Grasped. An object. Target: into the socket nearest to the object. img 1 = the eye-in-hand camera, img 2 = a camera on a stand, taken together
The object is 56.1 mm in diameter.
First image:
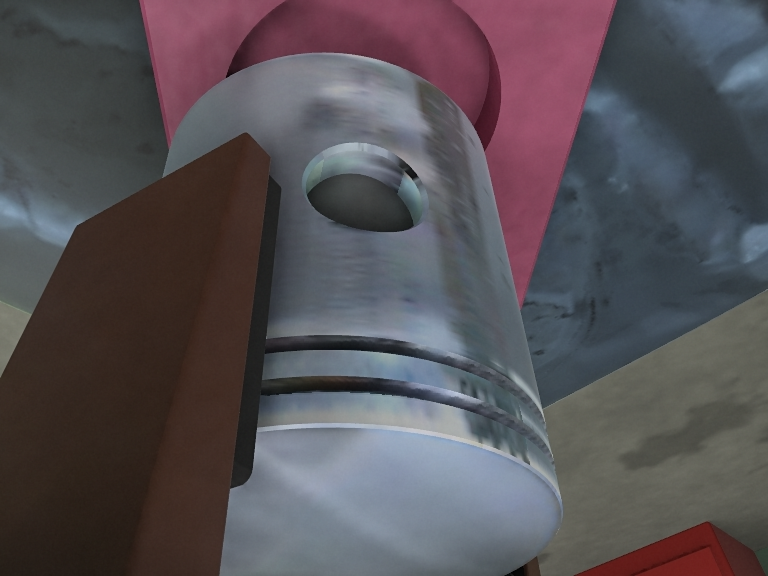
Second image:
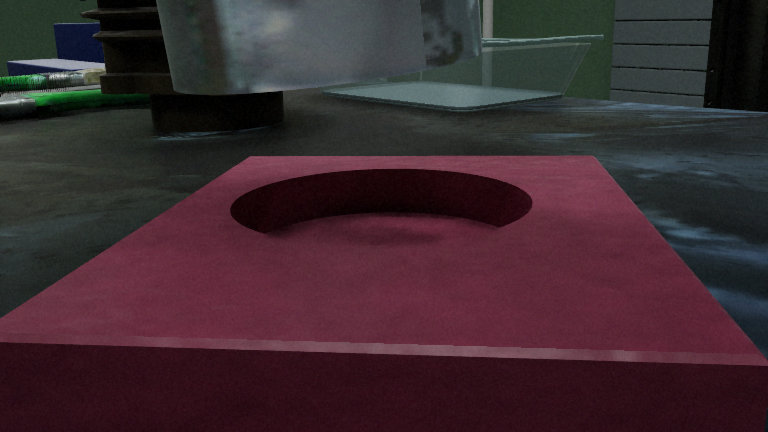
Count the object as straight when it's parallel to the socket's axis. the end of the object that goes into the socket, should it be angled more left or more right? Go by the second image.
left
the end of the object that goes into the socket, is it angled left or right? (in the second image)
right
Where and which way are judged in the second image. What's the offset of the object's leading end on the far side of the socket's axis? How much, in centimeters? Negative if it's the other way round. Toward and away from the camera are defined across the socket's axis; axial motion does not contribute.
0.16
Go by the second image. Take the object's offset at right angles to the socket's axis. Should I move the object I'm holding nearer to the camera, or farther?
I should move it nearer.
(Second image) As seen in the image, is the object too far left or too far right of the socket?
Too far left
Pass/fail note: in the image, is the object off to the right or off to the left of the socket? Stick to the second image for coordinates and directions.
Off to the left
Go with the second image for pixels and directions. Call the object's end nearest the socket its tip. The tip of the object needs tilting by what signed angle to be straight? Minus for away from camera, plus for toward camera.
+2°
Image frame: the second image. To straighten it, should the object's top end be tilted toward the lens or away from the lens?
Away from the lens, 2 degrees.
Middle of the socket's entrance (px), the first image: (364, 117)
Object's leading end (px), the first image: (330, 196)
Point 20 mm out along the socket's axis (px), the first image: (376, 178)
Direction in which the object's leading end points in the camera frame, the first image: [-0.05, -0.76, 0.65]
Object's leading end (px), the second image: (329, 66)
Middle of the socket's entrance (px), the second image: (381, 199)
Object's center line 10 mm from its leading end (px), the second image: (321, 10)
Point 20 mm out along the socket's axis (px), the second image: (378, 94)
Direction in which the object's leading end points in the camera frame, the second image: [0.11, 0.95, 0.30]
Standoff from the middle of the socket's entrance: 2.51 cm
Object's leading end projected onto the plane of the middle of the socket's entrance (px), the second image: (335, 198)
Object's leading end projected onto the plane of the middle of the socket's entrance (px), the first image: (320, 117)
